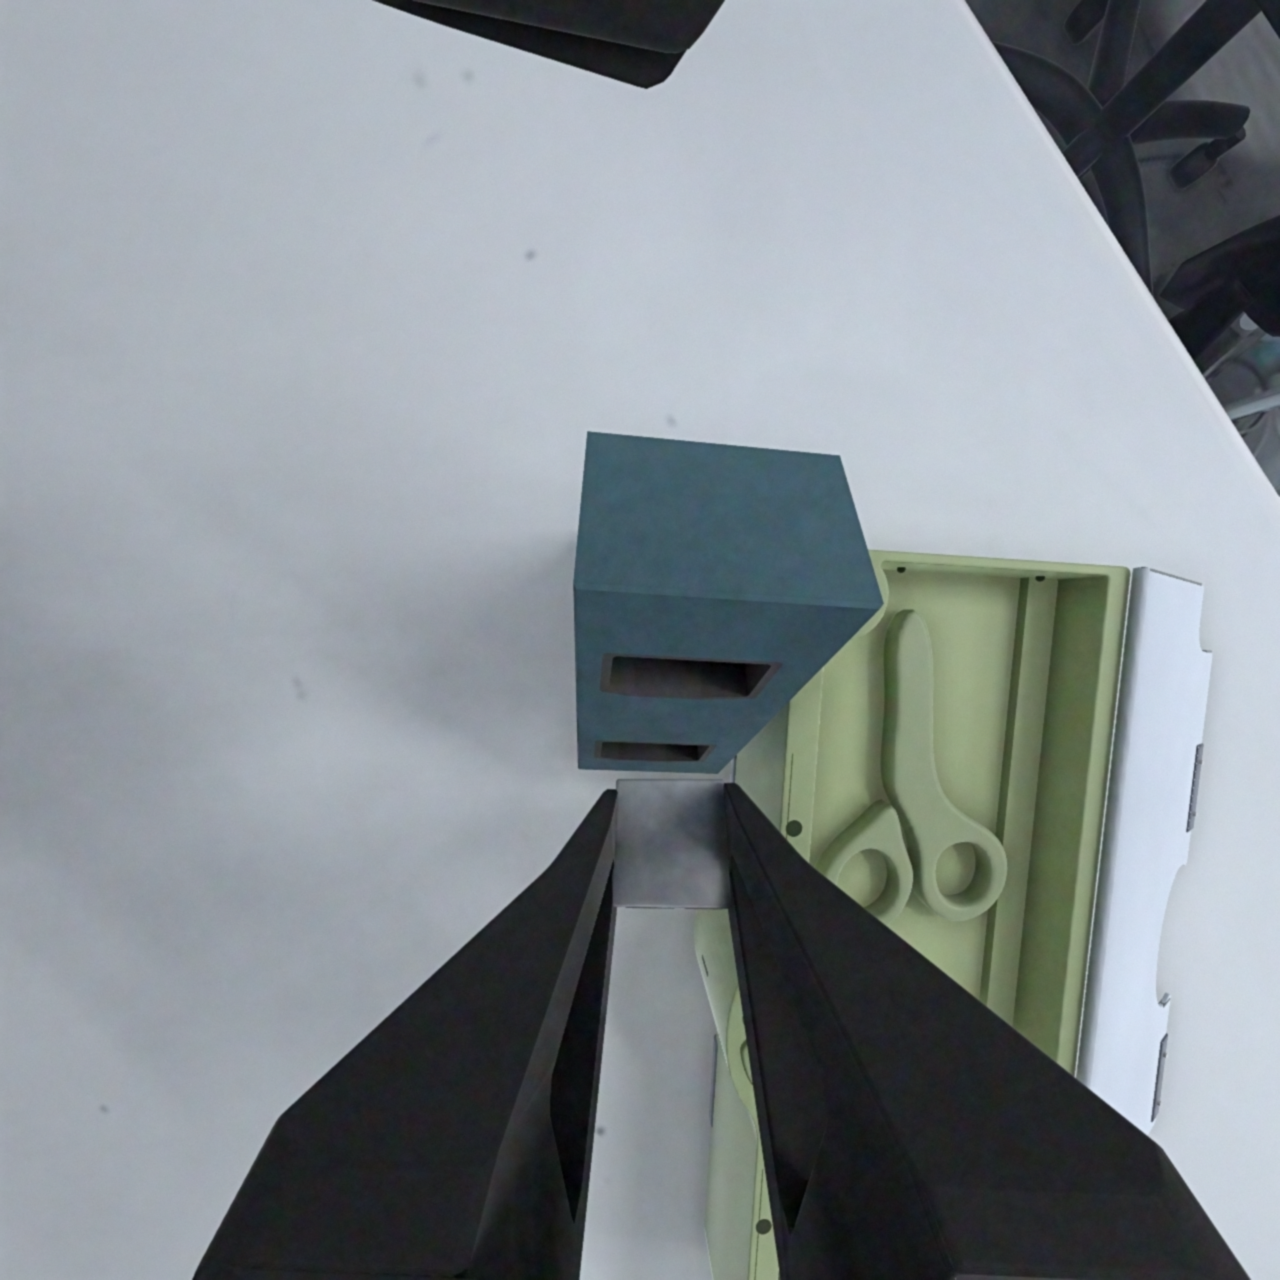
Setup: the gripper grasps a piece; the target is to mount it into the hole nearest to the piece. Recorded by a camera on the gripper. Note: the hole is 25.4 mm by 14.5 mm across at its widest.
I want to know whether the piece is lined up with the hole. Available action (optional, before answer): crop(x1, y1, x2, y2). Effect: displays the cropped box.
crop(570, 660, 870, 960)
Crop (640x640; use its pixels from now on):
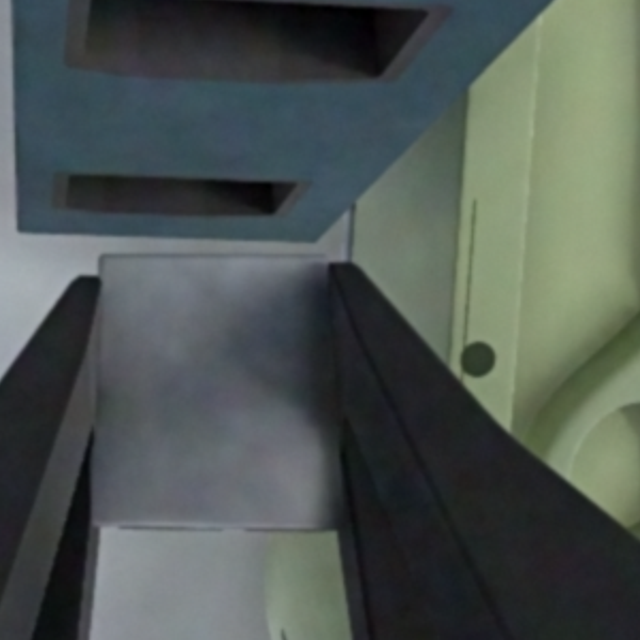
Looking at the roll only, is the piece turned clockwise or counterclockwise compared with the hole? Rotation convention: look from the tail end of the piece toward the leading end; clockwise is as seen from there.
counterclockwise
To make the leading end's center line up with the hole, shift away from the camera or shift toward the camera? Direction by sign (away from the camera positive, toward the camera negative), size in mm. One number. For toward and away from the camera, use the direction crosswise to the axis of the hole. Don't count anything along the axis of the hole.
0.6
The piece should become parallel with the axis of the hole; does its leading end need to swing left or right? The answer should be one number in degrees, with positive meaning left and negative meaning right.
0
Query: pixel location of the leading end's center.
(213, 266)
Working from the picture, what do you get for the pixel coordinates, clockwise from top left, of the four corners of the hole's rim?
(69, 173), (298, 182), (271, 218), (64, 210)
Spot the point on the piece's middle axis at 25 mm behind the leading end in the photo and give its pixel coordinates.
(217, 523)
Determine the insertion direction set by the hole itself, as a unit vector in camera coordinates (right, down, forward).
[0.01, -0.87, 0.50]
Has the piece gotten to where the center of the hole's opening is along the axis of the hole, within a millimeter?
no
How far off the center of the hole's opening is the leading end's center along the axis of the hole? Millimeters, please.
8.0 mm
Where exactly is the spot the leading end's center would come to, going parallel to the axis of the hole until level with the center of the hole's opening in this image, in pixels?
(211, 195)
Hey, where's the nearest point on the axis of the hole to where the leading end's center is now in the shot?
(177, 267)
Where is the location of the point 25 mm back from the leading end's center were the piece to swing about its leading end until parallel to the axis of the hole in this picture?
(219, 523)
